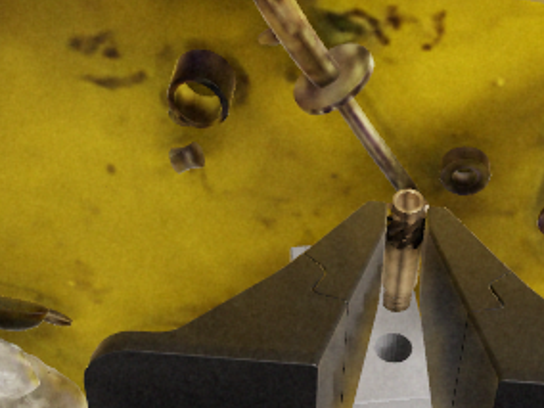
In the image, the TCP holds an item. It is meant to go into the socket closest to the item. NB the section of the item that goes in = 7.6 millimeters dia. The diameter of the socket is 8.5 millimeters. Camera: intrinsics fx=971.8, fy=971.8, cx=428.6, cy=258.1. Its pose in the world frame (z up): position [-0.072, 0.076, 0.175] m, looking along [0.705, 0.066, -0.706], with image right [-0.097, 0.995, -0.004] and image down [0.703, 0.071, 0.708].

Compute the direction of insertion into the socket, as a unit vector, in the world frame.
[1.00, 0.00, 0.00]
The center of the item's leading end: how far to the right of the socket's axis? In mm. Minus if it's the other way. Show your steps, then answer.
Leading end at (396, 299), socket at (393, 347)
Gap along the axis ≈ 12.4 mm
Pushed straight in, it lands at (392, 336)
Its miss has a component of 2.3 px to the left
Scale that way ≈ 4.48 px/mm
Offset = 2.3 / 4.48 = 0.5 mm
=> -0.5
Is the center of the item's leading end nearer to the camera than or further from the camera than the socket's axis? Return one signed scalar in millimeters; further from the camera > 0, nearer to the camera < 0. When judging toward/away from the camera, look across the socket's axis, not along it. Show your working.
Leading end at (396, 299), socket at (393, 347)
Gap along the axis ≈ 12.4 mm
Pushed straight in, it lands at (392, 336)
Its miss has a component of 11.1 px further from the camera
Scale that way ≈ 3.44 px/mm
Offset = 11.1 / 3.44 = 3.2 mm
=> +3.2
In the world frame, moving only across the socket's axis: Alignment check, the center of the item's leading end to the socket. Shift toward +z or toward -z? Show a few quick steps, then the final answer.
Move to the right ≈ 0.5 mm, along [0.00, 1.00, 0.05]
Move further from the camera ≈ -3.2 mm, along [0.00, 0.05, -1.00]
z: 0.5 × 0.05 + -3.2 × -1.0 = 3.2 mm
=> +z
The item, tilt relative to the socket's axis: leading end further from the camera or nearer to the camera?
Further
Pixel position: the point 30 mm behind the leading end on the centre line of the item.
(407, 210)
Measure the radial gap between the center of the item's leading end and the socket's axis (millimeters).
3.3 mm
